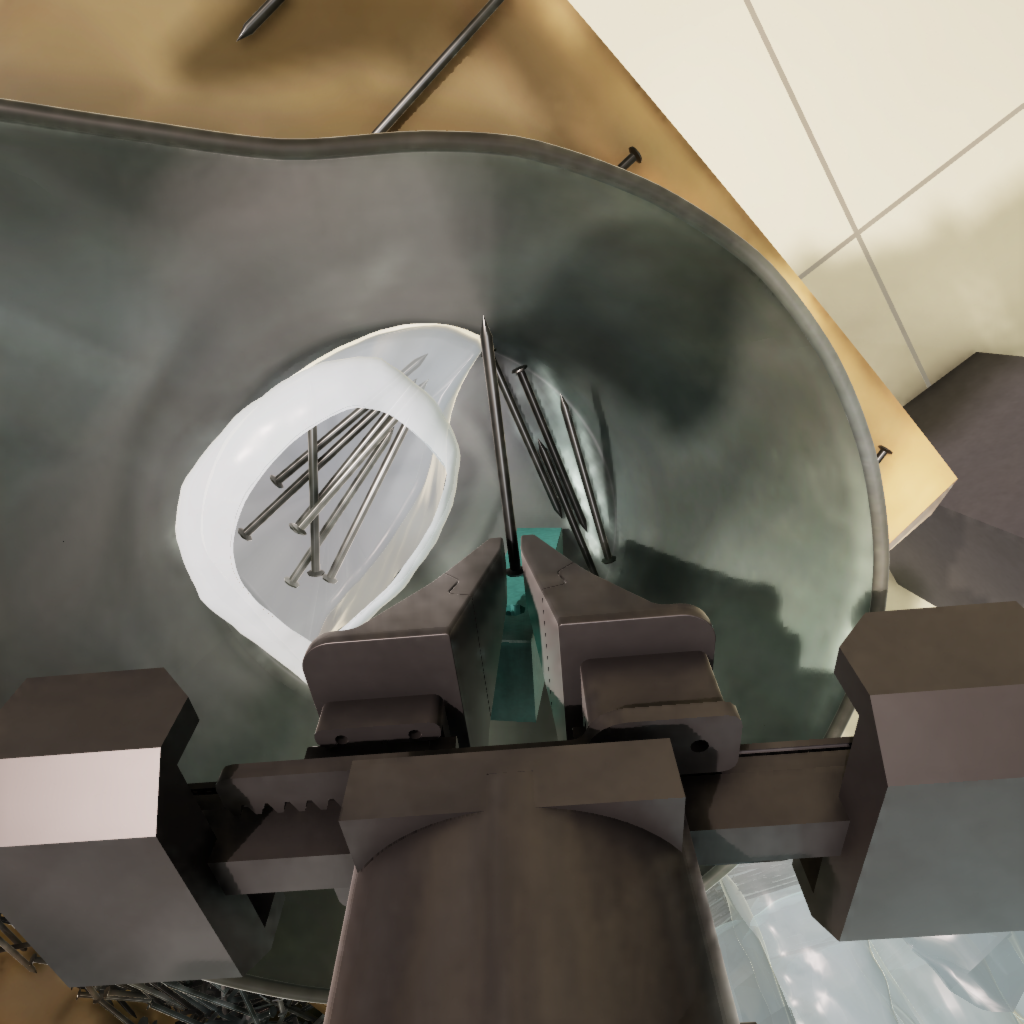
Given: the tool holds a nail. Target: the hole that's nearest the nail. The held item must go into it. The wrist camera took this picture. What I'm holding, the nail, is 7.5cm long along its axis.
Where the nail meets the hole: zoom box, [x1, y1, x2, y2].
[400, 460, 590, 650]
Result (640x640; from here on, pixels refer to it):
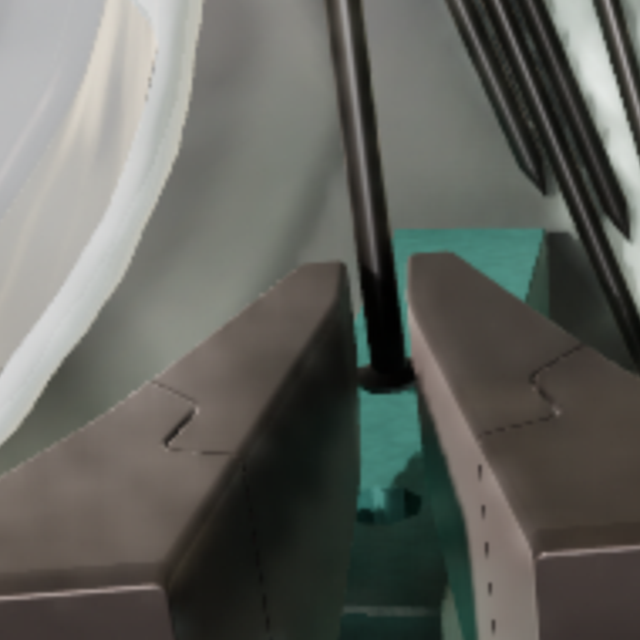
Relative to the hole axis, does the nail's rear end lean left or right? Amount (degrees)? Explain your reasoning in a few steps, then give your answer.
Leading end at (391, 381)
30 mm back along its center line: (350, 60)
If it were straight, that would be at (370, 58)
The difference has a component of 19.7 px left
At about 11.8 px/mm, that's 19.7 / 11.8 = 1.7 mm
Its rear end leans asin(1.7 / 30) = 3° that way, so its leading end points right
Answer: 3 degrees left
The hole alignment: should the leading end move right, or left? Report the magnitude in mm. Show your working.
Leading end at (391, 381), hole at (381, 505)
Gap along the axis ≈ 12.9 mm
Pushed straight in, it lands at (399, 511)
Its miss has a component of 17.8 px right
Scale that way ≈ 10.95 px/mm
Offset = 17.8 / 10.95 = 1.6 mm
Answer: 1.6 mm left
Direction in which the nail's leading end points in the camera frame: [0.12, 0.94, 0.33]
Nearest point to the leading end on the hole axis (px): (372, 376)
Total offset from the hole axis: 2.2 mm
